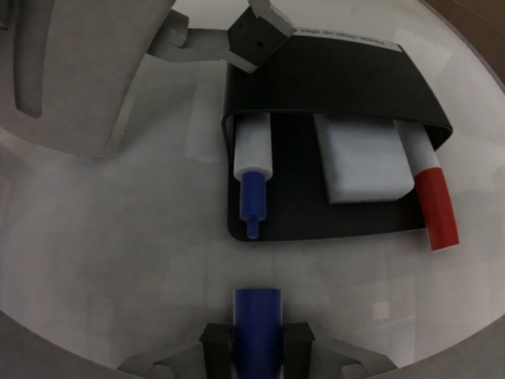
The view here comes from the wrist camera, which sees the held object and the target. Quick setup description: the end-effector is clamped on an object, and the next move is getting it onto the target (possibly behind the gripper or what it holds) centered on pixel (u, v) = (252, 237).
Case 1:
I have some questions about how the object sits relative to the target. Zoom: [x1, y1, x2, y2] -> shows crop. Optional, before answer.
[190, 189, 380, 379]
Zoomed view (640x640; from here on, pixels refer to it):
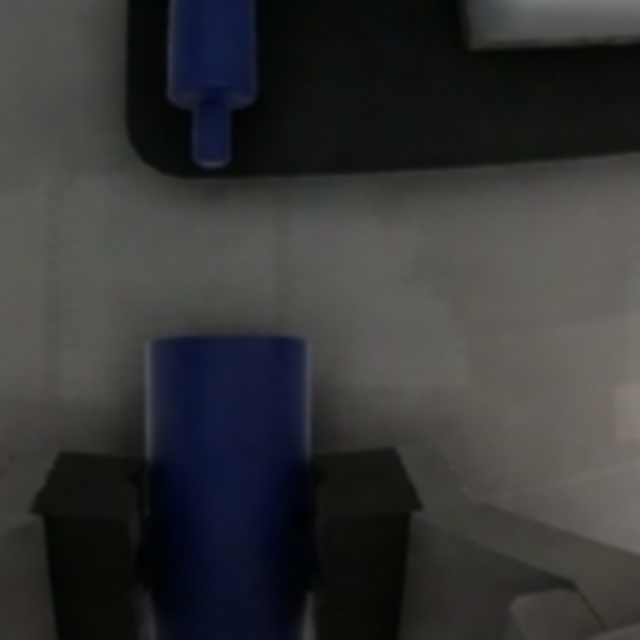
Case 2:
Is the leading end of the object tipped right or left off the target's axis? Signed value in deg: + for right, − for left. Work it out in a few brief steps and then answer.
Leading end at (227, 344)
30 mm back along its center line: (229, 592)
If it were straight, that would be at (230, 582)
The difference has a component of 2.1 px left
At about 8.82 px/mm, that's 2.1 / 8.82 = 0.2 mm
Its tail end leans asin(0.2 / 30) = 0° that way
So: 0
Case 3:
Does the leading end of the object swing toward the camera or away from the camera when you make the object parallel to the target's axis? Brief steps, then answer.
If it were straight, the object would be seen about 93° from end-on
It's seen about 84° from end-on
Its tail end leans 93 - 84 = 9° toward the camera, so its leading end points away from the camera
So: Toward
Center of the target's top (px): (211, 164)
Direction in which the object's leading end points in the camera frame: [0.00, -0.86, 0.52]
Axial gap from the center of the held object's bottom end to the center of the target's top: 21.8 mm
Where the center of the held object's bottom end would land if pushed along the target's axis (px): (225, 164)
